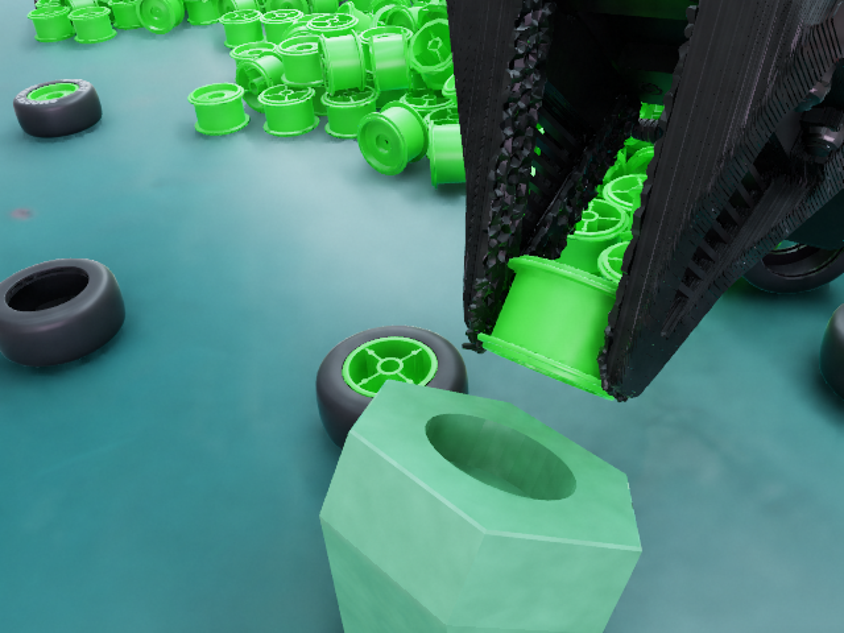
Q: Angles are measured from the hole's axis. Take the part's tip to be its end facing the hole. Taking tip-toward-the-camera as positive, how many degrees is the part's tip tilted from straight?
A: 17 degrees
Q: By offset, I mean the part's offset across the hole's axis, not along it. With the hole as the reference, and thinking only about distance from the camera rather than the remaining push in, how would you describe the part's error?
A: Further from the camera than the target
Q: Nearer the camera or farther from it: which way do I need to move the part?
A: Nearer the camera.
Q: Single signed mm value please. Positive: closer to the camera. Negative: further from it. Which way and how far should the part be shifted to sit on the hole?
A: 4
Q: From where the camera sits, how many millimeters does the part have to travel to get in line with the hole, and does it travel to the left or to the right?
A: 2 mm, to the left
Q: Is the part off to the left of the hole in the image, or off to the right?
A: It's off to the right.
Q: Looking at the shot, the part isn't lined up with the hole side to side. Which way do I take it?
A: Left
